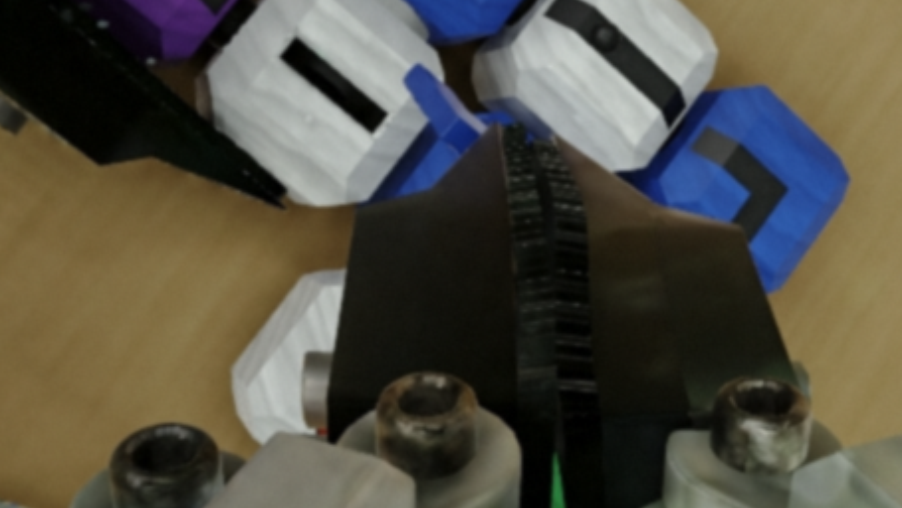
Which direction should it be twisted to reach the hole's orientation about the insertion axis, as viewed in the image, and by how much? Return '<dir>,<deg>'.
clockwise,2
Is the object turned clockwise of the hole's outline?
No.
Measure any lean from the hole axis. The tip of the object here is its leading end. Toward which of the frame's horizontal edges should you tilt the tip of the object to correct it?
Toward the bottom edge
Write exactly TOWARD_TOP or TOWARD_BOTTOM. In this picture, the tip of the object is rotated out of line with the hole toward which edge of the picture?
TOWARD_TOP
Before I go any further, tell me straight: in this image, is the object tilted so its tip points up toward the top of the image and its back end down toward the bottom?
Yes
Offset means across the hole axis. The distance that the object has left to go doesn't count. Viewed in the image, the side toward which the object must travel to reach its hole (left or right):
Left
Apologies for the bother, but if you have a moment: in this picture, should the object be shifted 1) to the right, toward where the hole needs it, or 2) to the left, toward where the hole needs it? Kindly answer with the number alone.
2
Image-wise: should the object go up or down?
Up
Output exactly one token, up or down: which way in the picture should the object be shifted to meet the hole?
up
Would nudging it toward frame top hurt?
No
